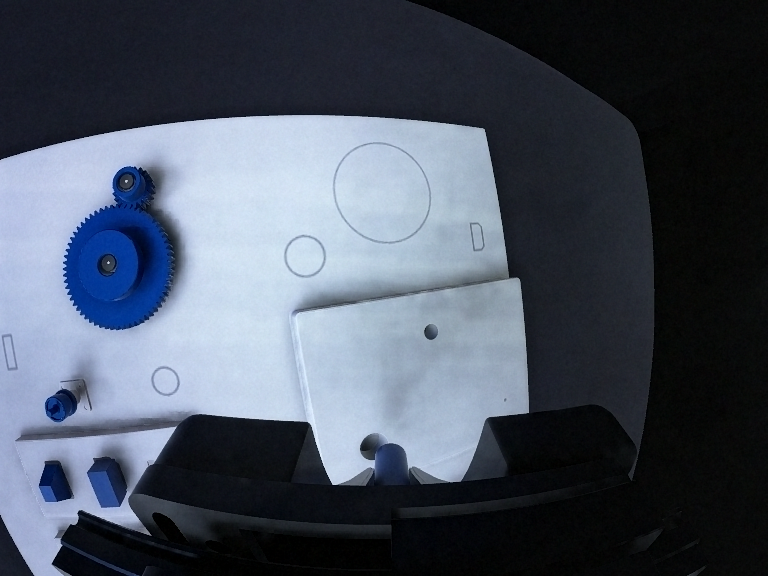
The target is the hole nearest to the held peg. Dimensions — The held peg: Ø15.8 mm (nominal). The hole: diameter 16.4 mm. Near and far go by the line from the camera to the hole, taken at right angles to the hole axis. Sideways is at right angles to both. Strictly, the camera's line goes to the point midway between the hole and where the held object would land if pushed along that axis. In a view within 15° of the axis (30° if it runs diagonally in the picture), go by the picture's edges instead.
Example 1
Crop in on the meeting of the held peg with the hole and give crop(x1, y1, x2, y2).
crop(320, 410, 440, 530)
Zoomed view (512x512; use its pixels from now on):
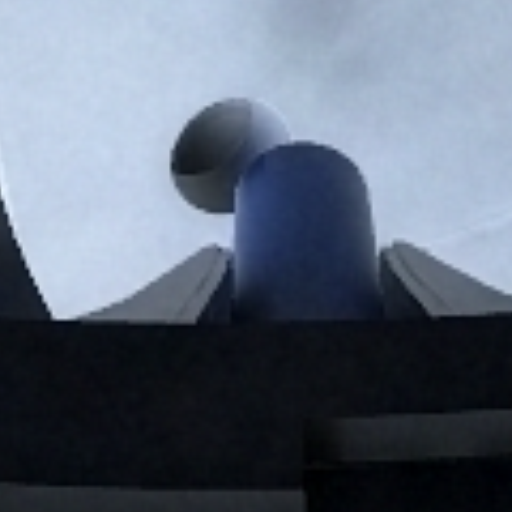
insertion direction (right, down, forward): [-0.39, 0.02, 0.92]
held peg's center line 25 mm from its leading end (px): [306, 297]
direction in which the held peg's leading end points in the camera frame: [0.00, 0.04, 1.00]
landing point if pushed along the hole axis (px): [231, 133]
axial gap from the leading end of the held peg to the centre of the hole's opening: 22 mm
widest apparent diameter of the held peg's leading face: 134 px
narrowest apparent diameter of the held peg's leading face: 116 px
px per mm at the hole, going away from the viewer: 6.4
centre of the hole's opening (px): [232, 157]

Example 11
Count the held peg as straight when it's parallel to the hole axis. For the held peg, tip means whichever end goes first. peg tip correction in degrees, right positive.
-17.0

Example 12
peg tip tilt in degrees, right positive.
17.0

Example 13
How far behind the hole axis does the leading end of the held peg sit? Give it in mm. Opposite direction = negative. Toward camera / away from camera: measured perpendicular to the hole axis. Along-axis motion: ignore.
-3

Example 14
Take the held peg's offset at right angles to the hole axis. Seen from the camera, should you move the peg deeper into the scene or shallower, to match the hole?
Deeper

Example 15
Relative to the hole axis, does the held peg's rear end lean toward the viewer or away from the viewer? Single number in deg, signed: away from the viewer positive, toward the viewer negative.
-15.9

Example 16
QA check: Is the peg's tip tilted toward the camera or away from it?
The tip is tilted 15.9° away from the camera.
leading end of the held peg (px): [302, 199]
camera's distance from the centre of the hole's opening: 20.7 cm
